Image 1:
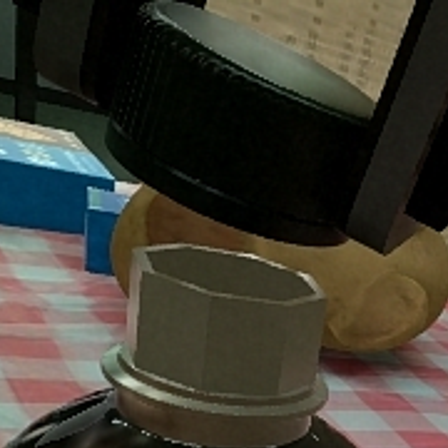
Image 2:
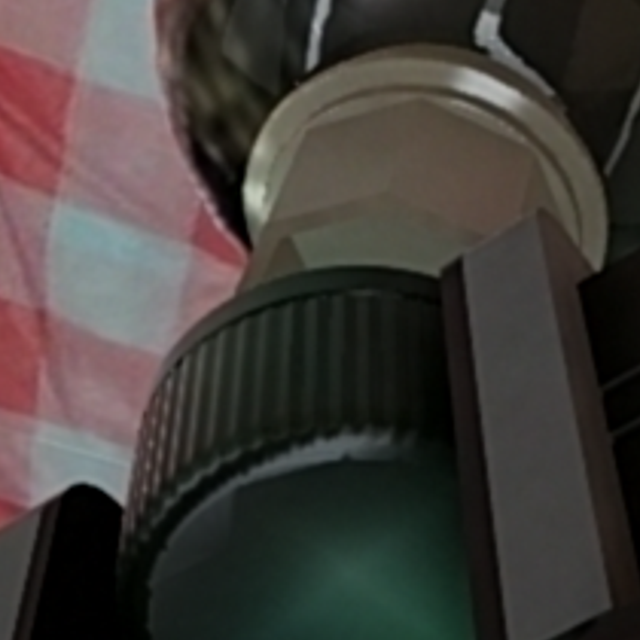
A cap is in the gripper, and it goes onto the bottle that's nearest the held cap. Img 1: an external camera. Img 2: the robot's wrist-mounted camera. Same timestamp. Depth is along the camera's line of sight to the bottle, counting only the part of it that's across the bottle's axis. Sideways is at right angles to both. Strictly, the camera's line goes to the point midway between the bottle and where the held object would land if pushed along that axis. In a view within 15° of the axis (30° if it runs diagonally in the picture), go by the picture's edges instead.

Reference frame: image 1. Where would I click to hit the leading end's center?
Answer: (236, 188)
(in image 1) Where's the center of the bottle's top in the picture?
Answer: (233, 272)
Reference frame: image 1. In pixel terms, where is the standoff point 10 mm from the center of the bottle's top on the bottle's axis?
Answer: (241, 200)
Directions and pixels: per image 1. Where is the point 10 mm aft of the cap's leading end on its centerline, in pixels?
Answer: (259, 117)
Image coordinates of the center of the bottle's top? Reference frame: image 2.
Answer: (385, 336)
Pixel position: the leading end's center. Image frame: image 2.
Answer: (358, 450)
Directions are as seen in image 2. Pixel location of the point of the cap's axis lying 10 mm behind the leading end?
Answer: (358, 545)
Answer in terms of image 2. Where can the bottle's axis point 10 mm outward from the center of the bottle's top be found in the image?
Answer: (358, 422)
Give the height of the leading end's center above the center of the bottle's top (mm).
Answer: 12
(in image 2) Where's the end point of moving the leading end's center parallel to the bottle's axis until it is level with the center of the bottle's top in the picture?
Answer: (390, 349)
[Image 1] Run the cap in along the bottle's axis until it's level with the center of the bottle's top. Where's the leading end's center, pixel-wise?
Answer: (227, 273)
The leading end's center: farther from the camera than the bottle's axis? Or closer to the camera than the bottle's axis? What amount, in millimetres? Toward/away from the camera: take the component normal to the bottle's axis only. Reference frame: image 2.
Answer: 1 mm farther
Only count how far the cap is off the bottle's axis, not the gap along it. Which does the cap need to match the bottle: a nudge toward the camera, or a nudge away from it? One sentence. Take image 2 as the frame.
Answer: It needs a nudge toward the camera.
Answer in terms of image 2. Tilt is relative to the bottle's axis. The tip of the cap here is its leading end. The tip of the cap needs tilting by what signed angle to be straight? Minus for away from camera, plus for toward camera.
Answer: +6°
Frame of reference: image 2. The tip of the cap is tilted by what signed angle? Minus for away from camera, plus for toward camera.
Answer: -6°
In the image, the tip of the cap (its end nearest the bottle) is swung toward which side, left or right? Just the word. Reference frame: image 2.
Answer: left
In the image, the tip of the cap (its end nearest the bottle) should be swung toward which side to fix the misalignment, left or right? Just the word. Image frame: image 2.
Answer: right
